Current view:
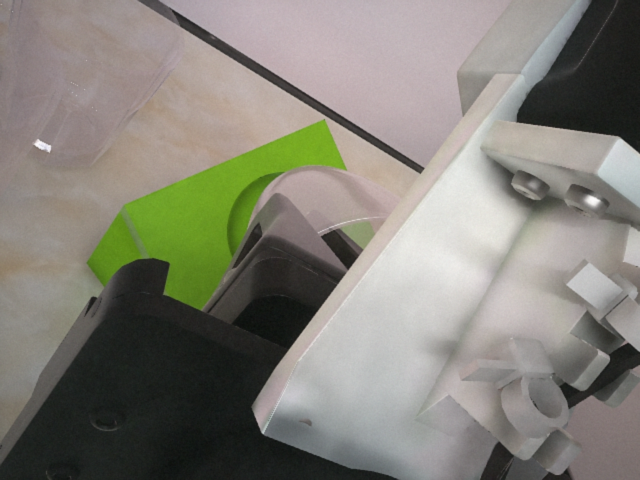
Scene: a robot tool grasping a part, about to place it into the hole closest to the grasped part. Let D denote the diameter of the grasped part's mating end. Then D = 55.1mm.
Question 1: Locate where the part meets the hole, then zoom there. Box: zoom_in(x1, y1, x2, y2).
zoom_in(150, 110, 390, 350)
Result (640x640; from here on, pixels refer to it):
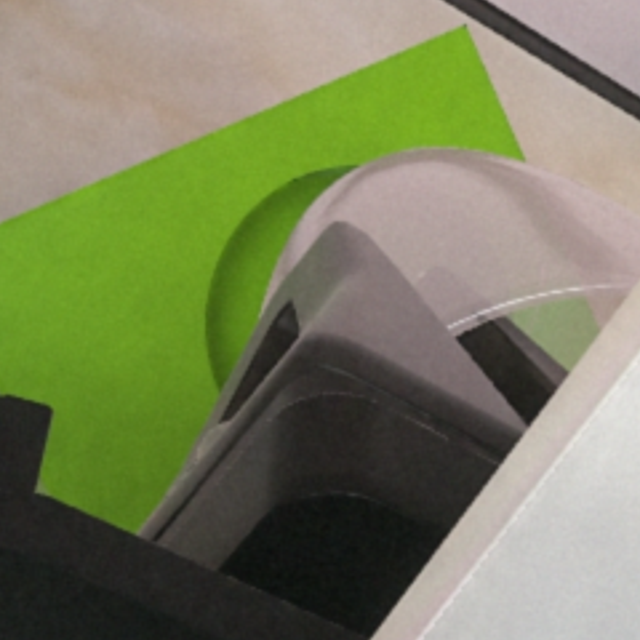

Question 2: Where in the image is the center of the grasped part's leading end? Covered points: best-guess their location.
(423, 288)

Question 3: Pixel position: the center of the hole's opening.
(365, 326)

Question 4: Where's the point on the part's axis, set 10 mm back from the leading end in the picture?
(437, 314)

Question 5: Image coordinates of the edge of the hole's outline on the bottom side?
(393, 485)

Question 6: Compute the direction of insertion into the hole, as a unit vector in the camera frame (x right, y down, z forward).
[-0.36, 0.04, 0.93]

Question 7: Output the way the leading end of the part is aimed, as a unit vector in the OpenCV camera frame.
[-0.23, -0.43, 0.87]

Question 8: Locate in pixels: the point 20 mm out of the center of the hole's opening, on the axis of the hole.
(402, 320)

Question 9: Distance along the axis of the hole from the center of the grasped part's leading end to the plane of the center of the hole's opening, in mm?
31.0 mm

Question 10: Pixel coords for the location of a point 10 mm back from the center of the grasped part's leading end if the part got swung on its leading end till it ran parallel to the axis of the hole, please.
(446, 283)

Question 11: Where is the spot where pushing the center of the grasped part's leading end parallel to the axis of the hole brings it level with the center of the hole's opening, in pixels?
(363, 300)

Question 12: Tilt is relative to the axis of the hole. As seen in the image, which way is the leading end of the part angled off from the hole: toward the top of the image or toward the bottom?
top

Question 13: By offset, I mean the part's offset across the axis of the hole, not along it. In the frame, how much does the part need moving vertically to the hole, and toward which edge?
4.6 mm, toward the bottom edge

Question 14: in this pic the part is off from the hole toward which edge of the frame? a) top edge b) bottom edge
a

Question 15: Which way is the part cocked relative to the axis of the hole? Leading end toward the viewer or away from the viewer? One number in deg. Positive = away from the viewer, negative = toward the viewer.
11

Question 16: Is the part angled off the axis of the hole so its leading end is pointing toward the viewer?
No
